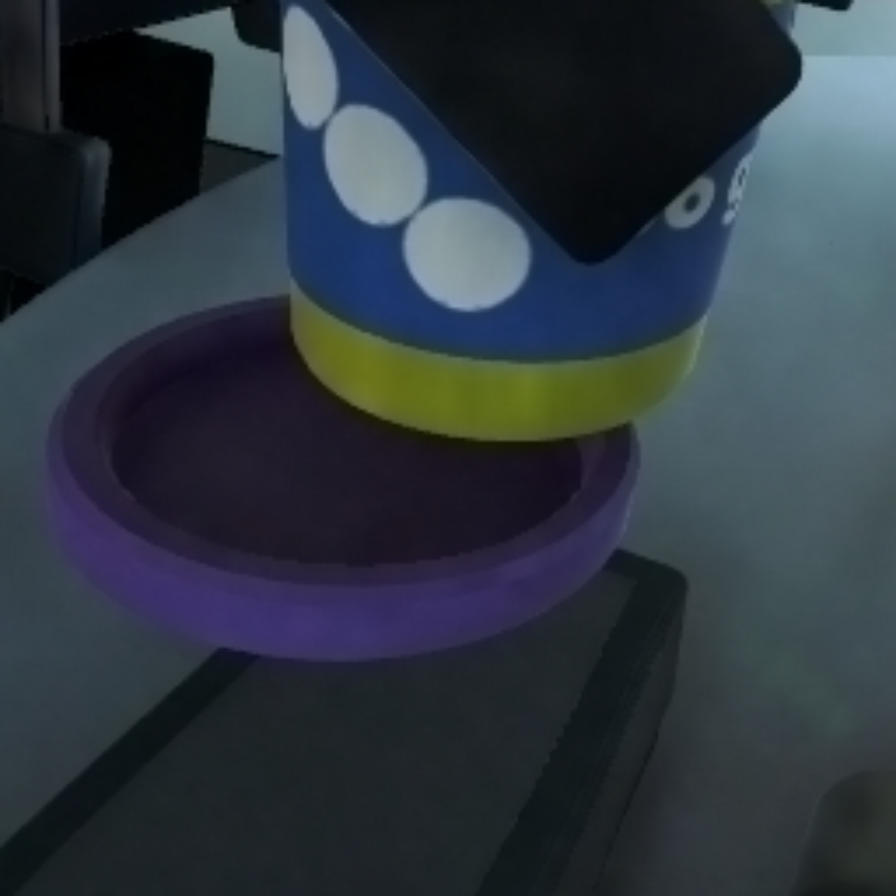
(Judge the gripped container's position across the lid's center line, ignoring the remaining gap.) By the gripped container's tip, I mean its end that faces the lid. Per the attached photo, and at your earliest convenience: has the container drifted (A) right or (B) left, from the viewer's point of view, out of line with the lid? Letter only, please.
A

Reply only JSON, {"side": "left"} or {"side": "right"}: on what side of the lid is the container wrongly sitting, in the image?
{"side": "right"}

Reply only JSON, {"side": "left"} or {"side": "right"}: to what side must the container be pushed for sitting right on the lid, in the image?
{"side": "left"}

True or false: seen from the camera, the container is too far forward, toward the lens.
False

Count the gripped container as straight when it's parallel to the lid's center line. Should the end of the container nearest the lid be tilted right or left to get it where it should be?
left
